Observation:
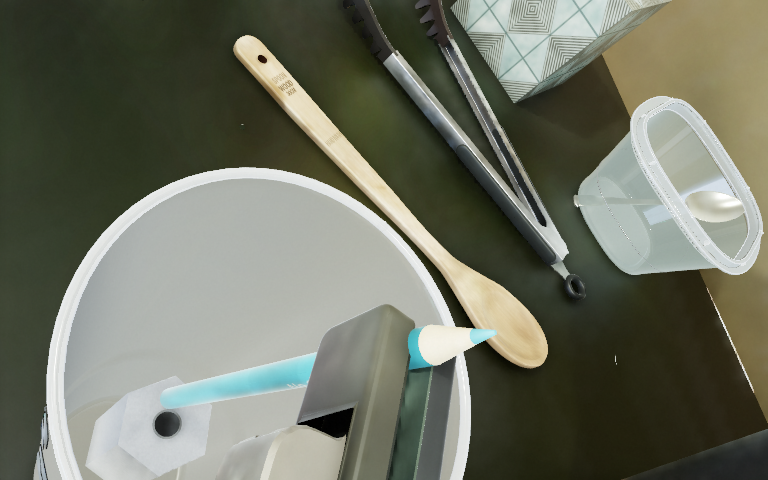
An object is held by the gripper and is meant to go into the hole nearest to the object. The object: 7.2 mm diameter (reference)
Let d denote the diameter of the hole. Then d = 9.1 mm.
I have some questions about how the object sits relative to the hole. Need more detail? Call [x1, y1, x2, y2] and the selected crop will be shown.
[110, 380, 210, 480]
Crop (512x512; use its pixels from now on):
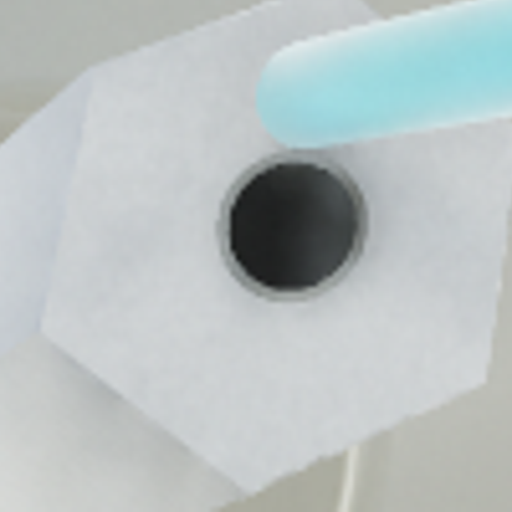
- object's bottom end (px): [303, 95]
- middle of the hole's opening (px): [293, 225]
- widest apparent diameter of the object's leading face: 111 px
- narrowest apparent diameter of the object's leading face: 103 px
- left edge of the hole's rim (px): [229, 218]
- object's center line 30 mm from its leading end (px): [472, 61]
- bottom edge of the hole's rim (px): [282, 290]
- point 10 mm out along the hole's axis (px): [336, 200]
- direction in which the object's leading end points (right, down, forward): [-0.61, 0.27, 0.75]
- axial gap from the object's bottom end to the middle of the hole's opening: 17.0 mm
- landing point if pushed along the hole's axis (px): [232, 145]
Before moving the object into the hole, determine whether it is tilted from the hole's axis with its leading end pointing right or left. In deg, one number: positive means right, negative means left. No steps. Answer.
-4
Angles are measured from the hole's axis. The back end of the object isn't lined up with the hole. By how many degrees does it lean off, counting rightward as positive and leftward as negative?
+4°
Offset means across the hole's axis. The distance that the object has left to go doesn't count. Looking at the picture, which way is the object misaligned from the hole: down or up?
Up
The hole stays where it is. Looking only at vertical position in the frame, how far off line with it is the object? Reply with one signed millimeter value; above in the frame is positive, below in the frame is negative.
+5.1 mm
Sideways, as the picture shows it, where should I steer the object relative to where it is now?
Further right
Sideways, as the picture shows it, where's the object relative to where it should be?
Too far left
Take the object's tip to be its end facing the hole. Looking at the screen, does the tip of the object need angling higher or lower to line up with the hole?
Lower
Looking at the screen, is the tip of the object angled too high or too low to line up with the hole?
Too high
